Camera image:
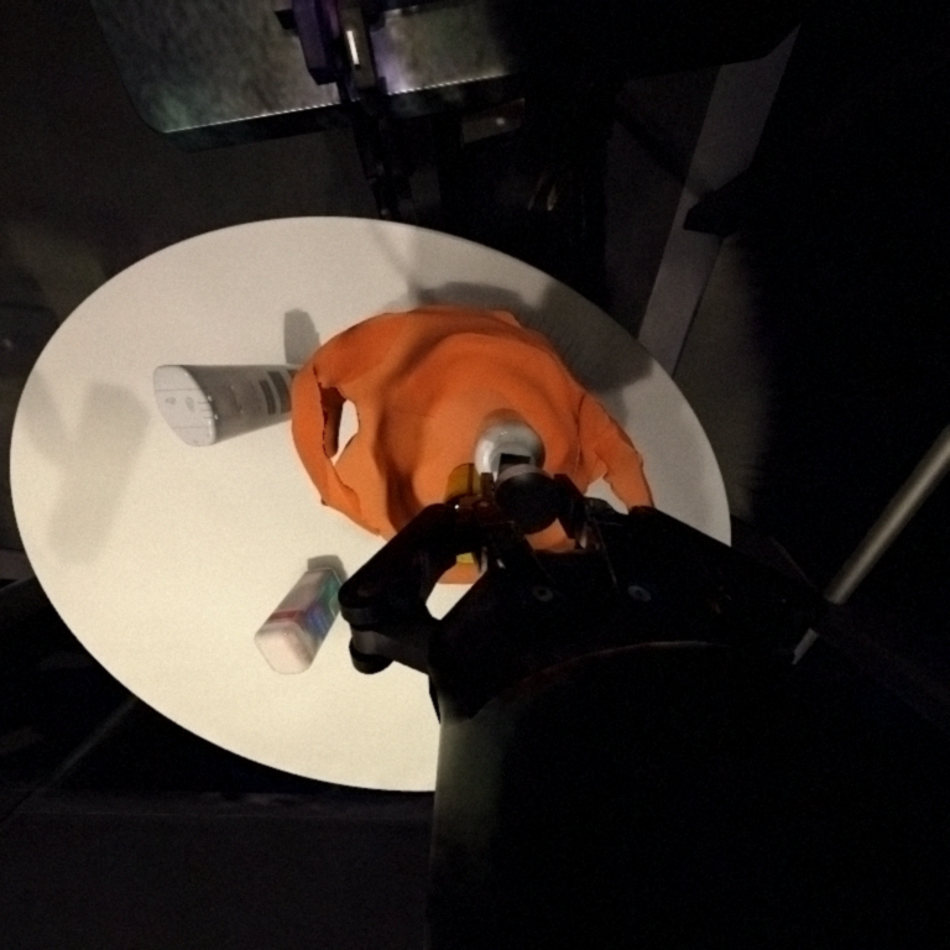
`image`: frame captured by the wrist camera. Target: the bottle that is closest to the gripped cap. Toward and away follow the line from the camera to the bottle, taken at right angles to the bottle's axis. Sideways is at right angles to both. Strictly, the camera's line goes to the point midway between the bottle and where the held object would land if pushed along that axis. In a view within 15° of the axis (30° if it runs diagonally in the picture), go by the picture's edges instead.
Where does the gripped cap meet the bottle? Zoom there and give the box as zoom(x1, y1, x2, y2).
zoom(440, 410, 570, 540)
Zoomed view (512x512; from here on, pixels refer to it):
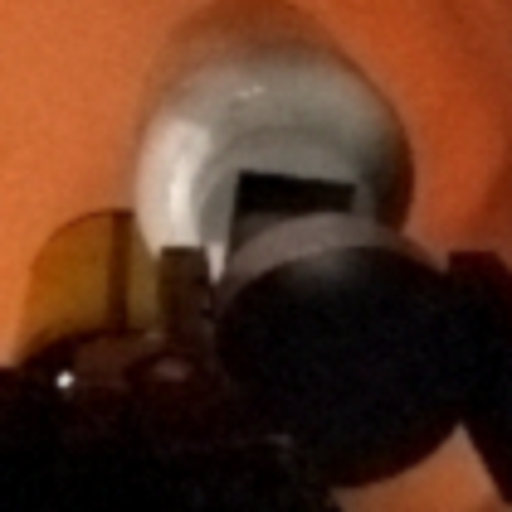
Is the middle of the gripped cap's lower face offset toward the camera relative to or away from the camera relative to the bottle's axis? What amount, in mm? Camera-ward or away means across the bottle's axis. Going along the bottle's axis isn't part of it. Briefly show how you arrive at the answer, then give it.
Leading end at (322, 323), bottle at (287, 231)
Gap along the axis ≈ 30.5 mm
Pushed straight on, it lands at (297, 251)
Its miss has a component of 21.8 px away from the camera
Scale that way ≈ 5.1 px/mm
Offset = 21.8 / 5.1 = 4.3 mm
So: away, 4.3 mm
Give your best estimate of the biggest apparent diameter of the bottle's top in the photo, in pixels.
182 px
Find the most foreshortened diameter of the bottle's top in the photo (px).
165 px
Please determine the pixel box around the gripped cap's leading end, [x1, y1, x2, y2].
[204, 214, 441, 424]
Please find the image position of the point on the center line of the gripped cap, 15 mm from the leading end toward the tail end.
(340, 369)
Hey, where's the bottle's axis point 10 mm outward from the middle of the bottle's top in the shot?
(294, 251)
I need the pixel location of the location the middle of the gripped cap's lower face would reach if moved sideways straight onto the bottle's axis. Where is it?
(311, 301)
